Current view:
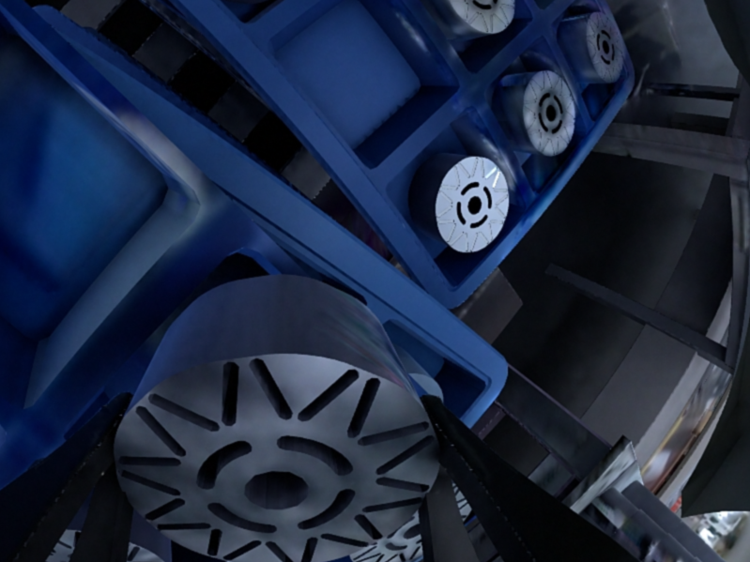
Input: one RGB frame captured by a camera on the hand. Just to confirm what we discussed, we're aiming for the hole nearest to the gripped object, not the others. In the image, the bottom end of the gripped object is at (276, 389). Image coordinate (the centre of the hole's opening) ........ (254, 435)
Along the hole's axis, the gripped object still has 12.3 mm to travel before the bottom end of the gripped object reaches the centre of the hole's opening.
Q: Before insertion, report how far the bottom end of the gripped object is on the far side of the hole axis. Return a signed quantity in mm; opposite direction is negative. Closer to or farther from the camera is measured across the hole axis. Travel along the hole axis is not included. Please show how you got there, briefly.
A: Leading end at (276, 389), hole at (254, 435)
Gap along the axis ≈ 12.3 mm
Pushed straight in, it lands at (268, 368)
Its miss has a component of 60.5 px nearer to the camera
Scale that way ≈ 2.21 px/mm
Offset = 60.5 / 2.21 = 27.4 mm
So: -27.4
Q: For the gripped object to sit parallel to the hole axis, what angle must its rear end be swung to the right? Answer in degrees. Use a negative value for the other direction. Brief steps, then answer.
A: Leading end at (276, 389)
30 mm back along its center line: (276, 459)
If it were straight, that would be at (302, 456)
The difference has a component of 25.1 px to the left
At about 4.09 px/mm, that's 25.1 / 4.09 = 6.1 mm
Its rear end leans asin(6.1 / 30) = 12° that way, so its leading end points to the right
So: 12
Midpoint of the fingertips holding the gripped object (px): (277, 415)
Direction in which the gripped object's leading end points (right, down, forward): [0.00, -0.30, 0.95]
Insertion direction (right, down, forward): [-0.21, -0.29, 0.93]
